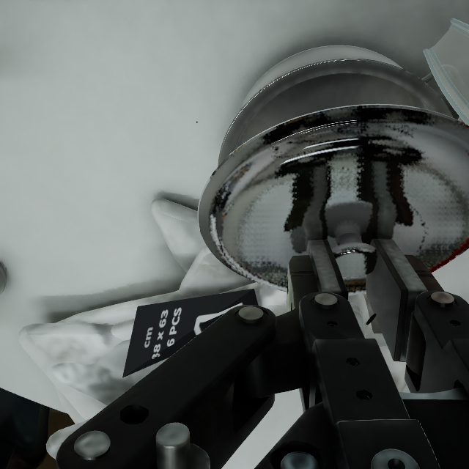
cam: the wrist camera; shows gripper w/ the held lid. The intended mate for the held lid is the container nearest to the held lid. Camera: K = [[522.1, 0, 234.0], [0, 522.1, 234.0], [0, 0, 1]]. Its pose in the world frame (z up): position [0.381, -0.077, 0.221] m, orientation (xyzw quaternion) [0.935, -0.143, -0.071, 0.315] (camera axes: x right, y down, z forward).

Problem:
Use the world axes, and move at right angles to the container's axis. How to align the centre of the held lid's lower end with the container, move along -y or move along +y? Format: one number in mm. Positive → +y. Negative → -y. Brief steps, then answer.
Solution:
Move right ≈ -0.1 mm, along [1.00, -0.03, 0.00]
Move farther from the camera ≈ 15.1 mm, along [-0.03, -1.00, 0.00]
y: -0.1 × -0.03 + 15.1 × -1.0 = -15.1 mm
Final answer: -15.1
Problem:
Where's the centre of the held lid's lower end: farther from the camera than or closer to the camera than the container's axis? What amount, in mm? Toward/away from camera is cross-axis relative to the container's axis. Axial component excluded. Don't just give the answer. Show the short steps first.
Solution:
Leading end at (345, 218), container at (336, 177)
Gap along the axis ≈ 49.6 mm
Pushed straight on, it lands at (330, 146)
Its miss has a component of 31.6 px closer to the camera
Scale that way ≈ 2.09 px/mm
Offset = 31.6 / 2.09 = 15.1 mm
Final answer: 15.1 mm closer
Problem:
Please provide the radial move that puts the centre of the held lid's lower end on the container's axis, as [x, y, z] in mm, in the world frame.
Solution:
[-0.5, -15.1, 0.0]
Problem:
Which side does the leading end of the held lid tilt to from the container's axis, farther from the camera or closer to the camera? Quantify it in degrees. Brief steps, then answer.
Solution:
If it were straight, the held lid would be seen about 37° from end-on
It's seen about 54° from end-on
Its rear end leans 54 - 37 = 17° farther from the camera, so its leading end points closer to the camera
Final answer: 17° closer
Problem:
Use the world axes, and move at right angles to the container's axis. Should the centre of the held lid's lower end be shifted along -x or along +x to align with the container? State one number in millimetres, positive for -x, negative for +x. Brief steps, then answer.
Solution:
Move right ≈ -0.1 mm, along [1.00, -0.03, 0.00]
Move farther from the camera ≈ 15.1 mm, along [-0.03, -1.00, 0.00]
x: -0.1 × 1.0 + 15.1 × -0.03 = -0.6 mm
Final answer: 0.6
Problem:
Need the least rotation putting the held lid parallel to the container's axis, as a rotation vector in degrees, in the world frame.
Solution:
[-17, 3, 0]
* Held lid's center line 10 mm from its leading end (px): (349, 243)
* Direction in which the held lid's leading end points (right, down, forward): [0.01, -0.82, 0.58]
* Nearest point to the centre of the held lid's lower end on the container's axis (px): (352, 252)
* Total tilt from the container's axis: 17°
